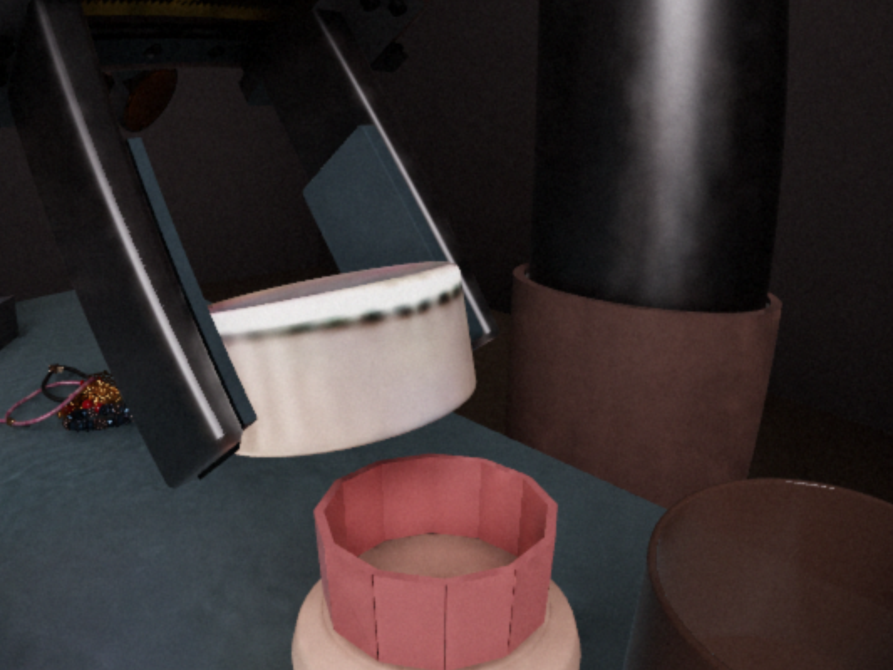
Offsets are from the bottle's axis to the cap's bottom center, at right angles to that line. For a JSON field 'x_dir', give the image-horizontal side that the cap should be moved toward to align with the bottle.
right
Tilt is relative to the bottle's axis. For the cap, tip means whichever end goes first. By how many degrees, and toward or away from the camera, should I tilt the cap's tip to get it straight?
6.8 degrees, away from the camera.
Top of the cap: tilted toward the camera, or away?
Away
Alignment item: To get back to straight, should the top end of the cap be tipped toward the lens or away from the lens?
The top end should be tipped 6.8° toward the lens.
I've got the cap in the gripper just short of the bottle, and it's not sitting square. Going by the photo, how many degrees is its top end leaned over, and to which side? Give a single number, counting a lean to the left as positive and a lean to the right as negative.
9.1°
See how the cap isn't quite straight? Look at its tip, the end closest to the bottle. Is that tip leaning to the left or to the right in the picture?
Right
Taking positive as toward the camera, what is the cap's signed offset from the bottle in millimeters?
-11.2 mm
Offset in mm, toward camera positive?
-11.2 mm
